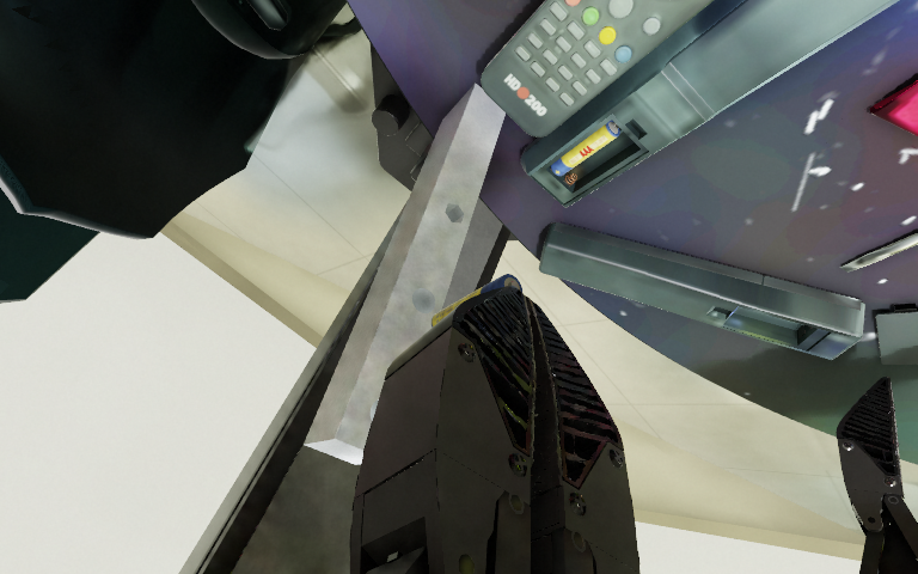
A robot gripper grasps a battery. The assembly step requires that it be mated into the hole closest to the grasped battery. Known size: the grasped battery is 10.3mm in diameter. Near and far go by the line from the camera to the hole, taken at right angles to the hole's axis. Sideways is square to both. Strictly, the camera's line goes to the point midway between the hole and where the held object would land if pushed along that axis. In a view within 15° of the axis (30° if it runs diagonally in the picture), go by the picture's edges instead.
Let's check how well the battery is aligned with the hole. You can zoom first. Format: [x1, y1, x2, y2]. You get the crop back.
[370, 240, 520, 390]
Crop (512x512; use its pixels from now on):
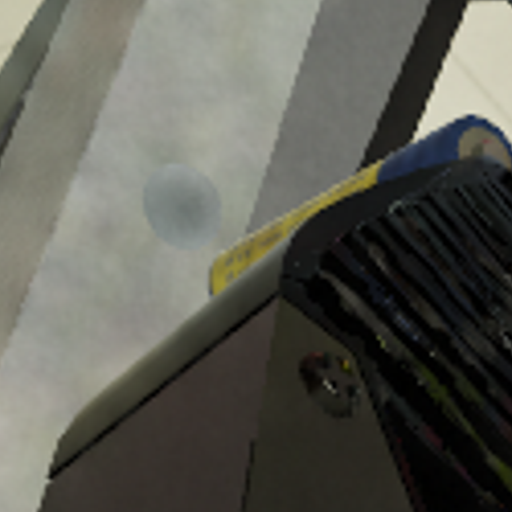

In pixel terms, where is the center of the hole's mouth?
(183, 206)

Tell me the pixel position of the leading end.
(241, 290)

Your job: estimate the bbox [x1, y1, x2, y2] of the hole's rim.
[142, 163, 222, 250]

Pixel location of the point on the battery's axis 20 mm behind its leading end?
(344, 235)

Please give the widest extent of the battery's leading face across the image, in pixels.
87

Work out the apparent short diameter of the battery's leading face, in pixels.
67

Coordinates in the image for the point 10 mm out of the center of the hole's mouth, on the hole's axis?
(223, 183)

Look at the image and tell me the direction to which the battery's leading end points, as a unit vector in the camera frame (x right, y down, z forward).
[-0.59, 0.36, 0.72]

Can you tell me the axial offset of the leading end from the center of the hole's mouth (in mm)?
12.3

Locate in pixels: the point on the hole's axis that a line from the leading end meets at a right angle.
(232, 177)

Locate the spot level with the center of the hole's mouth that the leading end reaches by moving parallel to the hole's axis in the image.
(190, 314)

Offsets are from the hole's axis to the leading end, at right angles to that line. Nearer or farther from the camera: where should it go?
farther

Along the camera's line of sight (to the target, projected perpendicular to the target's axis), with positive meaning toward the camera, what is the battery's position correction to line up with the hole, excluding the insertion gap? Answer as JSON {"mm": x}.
{"mm": -6.7}

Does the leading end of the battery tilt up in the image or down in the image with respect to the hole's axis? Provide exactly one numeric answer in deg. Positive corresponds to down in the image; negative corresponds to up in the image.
1

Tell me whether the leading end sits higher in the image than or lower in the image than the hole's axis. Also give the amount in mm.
12.4 mm lower

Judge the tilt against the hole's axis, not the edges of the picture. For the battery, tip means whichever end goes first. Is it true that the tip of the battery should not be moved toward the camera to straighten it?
Yes

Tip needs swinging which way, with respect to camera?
Away from the camera.

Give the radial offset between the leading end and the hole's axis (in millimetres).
14.1
